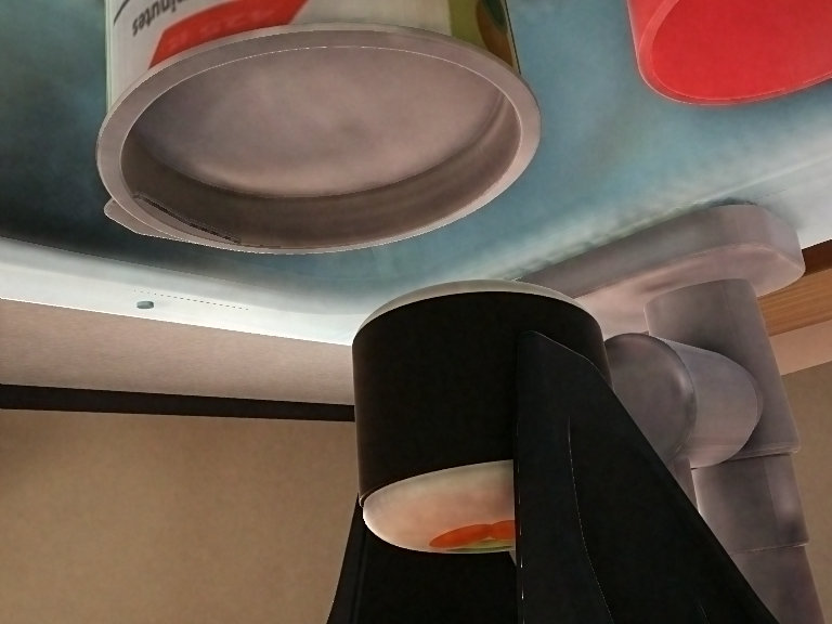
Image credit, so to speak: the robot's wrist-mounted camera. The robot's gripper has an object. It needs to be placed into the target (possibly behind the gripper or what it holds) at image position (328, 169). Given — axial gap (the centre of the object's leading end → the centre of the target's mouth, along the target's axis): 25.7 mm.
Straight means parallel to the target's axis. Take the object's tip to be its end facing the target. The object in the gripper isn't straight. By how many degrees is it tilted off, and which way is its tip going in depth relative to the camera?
11°, tip away from the camera
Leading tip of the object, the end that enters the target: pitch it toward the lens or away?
Toward the lens
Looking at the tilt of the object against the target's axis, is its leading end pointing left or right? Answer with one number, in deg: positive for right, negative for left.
2
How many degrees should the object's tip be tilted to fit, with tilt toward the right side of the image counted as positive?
-2°
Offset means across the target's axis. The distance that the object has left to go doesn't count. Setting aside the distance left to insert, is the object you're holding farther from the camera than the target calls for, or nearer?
Farther
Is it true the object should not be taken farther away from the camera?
Yes
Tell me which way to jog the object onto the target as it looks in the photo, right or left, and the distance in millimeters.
Left, 19 millimeters
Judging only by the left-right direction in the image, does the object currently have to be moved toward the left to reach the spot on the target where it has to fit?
Yes
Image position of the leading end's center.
(475, 318)
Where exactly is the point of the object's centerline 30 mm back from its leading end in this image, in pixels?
(503, 517)
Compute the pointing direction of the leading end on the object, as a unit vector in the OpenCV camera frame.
[-0.09, -0.88, 0.46]
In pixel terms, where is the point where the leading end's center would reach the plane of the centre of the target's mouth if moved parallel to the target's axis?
(450, 166)
